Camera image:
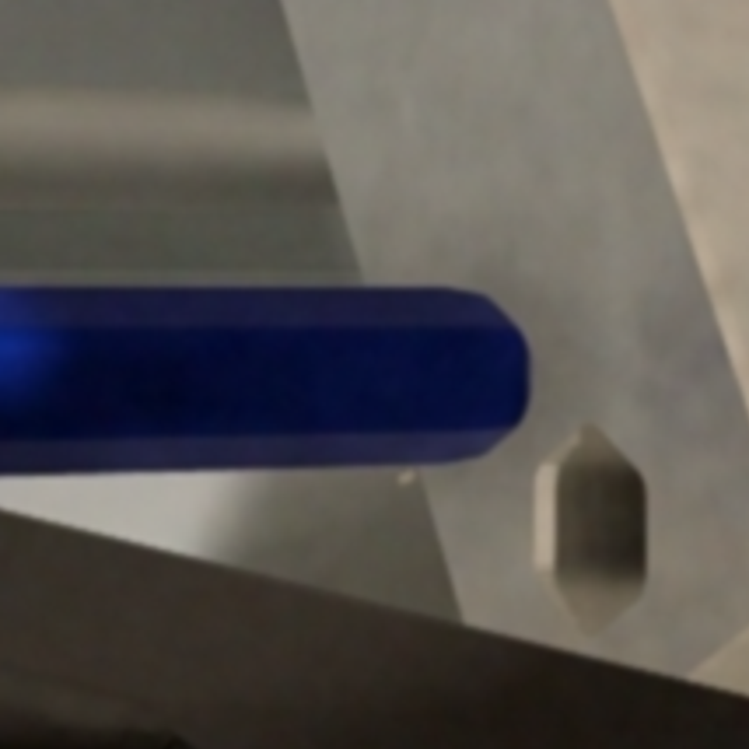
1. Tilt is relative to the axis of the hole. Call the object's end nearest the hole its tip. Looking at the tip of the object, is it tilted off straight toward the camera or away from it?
Away
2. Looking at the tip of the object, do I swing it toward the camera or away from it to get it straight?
Toward
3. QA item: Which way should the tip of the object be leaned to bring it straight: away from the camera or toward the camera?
The tip should be leaned 2° toward the camera.
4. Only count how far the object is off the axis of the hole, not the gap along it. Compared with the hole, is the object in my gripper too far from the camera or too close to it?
It's too close to the camera.
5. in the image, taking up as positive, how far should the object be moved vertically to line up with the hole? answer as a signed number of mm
-5.9 mm
